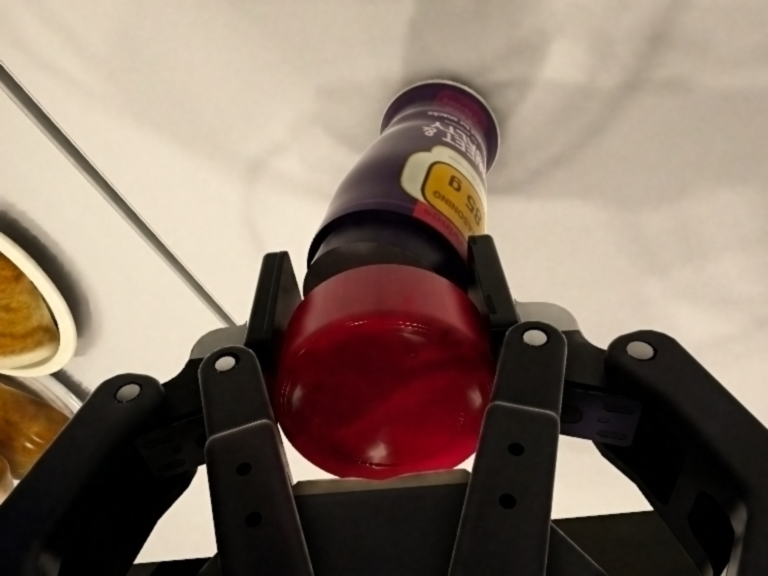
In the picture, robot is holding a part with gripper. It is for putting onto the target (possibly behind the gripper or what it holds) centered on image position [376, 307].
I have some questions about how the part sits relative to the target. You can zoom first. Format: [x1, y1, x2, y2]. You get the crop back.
[140, 80, 550, 490]
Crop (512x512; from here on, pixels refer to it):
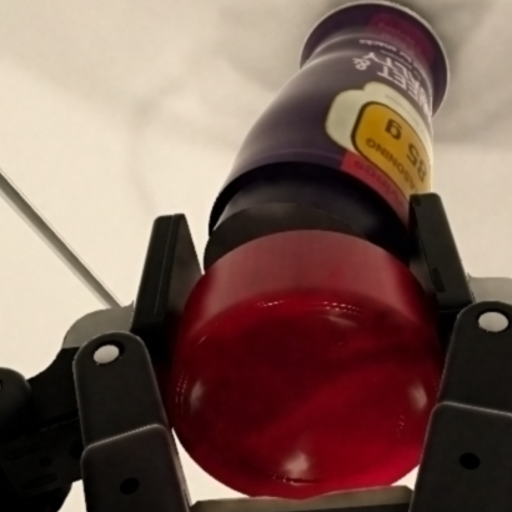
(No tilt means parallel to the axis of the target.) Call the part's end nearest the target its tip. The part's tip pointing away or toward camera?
away
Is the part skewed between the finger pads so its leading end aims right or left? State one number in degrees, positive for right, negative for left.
0
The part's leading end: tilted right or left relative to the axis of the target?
left
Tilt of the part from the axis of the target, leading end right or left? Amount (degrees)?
11° left
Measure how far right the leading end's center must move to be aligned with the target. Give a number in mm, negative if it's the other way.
-6.3
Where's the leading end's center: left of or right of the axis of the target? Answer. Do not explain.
right
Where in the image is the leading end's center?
(307, 341)
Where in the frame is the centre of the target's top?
(295, 283)
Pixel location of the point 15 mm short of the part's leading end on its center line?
(309, 391)
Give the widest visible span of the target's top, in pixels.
195
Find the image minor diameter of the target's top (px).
142
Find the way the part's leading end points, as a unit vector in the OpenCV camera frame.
[-0.01, -0.50, 0.86]
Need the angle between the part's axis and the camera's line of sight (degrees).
37
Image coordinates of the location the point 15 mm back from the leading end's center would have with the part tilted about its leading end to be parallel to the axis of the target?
(289, 398)
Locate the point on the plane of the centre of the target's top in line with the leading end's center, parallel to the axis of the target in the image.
(324, 289)
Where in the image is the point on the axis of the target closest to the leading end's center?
(276, 333)
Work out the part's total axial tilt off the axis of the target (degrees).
17
